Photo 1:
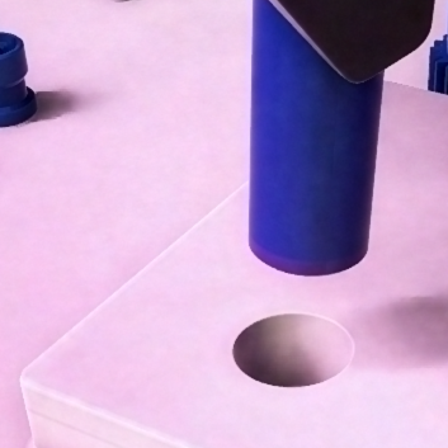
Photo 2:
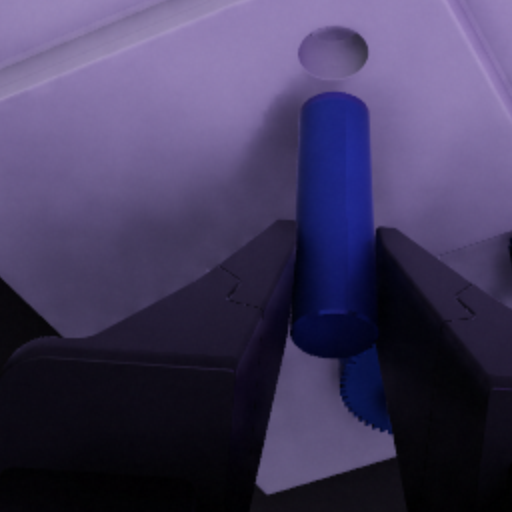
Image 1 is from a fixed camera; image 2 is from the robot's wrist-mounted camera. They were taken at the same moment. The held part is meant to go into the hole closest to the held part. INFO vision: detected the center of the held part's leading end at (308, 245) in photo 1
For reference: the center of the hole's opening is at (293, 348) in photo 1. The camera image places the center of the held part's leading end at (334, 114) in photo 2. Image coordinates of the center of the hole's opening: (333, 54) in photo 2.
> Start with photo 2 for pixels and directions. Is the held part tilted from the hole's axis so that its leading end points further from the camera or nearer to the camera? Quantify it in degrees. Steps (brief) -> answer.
If it were straight, the held part would be seen about 47° from end-on
It's seen about 50° from end-on
Its back end leans 50 - 47 = 3° further from the camera, so its leading end points nearer to the camera
Answer: 3° nearer

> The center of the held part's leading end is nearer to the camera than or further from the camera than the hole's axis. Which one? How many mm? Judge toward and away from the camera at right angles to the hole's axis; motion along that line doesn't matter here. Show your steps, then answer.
Photo 2: leading end at (334, 114), hole at (333, 54)
Photo 1: leading end at (308, 245), hole at (293, 348)
Let g be the gap along the axis, d the offset away from photo 2's camera, and s the offset to the right in photo 2
s ≈ -0.2 mm
In photo 2 it looks 13.1 mm out along the axis: 0.68 g + 0.73 d = 13.1
In photo 1 it looks 2.5 mm across the axis (right is positive): 0.84 d - 0.55 s = 2.5
Solving: g = 16.2 mm, d = 2.8 mm
Answer: 2.8 mm further

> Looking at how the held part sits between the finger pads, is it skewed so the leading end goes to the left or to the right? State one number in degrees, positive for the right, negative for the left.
-1

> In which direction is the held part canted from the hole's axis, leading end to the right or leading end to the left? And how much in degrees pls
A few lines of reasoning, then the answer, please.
Leading end at (334, 114)
30 mm back along its center line: (334, 237)
If it were straight, that would be at (338, 230)
The difference has a component of 4.2 px to the left
At about 5.05 px/mm, that's 4.2 / 5.05 = 0.8 mm
Its back end leans asin(0.8 / 30) = 2° that way, so its leading end points to the right
Answer: 2° right
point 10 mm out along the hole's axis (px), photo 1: (290, 289)
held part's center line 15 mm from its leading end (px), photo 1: (314, 142)
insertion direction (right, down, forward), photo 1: [0.02, 0.76, 0.65]
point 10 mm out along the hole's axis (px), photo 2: (334, 84)
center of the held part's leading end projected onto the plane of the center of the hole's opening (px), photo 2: (332, 62)
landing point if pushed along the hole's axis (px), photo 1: (310, 341)

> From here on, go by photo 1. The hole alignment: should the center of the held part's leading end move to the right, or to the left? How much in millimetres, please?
2.5 mm left
